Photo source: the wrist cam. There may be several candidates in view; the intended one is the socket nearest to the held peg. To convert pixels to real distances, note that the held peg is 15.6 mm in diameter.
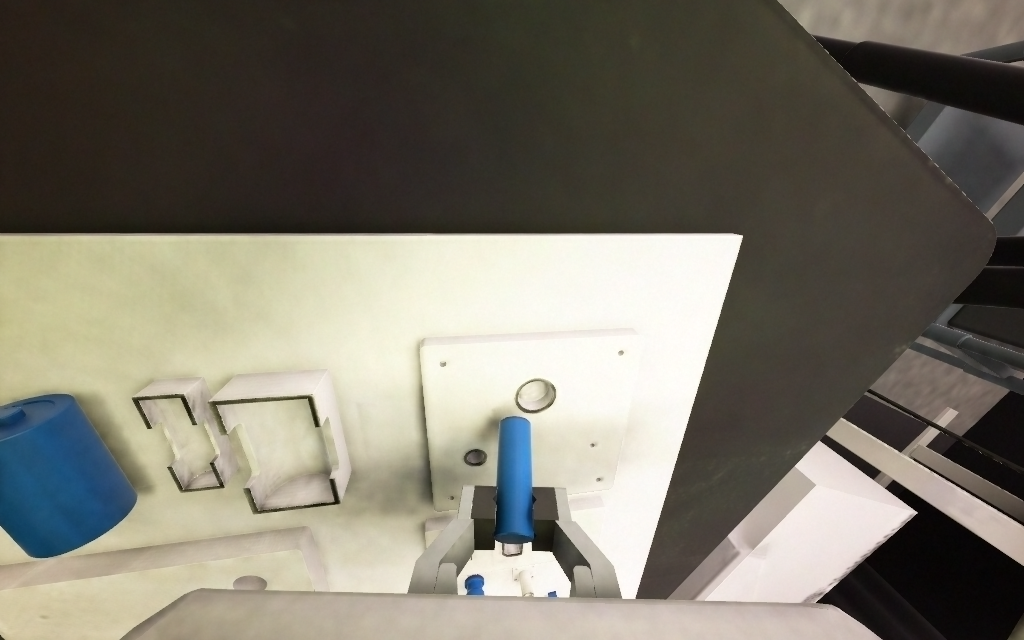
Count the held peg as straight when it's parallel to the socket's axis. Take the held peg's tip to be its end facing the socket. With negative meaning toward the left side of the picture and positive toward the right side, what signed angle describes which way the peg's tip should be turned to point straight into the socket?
-15°
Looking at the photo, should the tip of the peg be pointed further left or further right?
It should be pointed further left.
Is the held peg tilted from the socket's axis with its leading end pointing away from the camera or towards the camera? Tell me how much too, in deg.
towards, 17 degrees
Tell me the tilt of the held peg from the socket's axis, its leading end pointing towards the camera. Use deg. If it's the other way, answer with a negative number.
17
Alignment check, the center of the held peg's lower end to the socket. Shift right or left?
right
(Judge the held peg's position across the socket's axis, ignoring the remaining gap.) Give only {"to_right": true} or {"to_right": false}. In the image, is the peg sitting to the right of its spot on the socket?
{"to_right": false}
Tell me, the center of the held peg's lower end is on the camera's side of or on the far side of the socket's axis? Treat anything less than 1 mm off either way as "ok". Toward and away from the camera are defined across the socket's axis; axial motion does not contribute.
far side
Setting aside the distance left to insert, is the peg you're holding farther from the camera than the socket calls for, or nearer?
Farther
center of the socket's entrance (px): (535, 396)
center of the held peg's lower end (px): (514, 423)
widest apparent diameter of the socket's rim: 36 px
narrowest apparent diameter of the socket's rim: 28 px
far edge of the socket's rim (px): (539, 409)
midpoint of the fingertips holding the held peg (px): (513, 494)
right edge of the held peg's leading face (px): (530, 422)
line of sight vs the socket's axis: 39 degrees
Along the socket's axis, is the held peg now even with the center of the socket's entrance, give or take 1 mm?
no
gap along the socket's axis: 11.0 mm
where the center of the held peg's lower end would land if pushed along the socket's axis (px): (511, 409)
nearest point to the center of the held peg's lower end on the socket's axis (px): (540, 409)
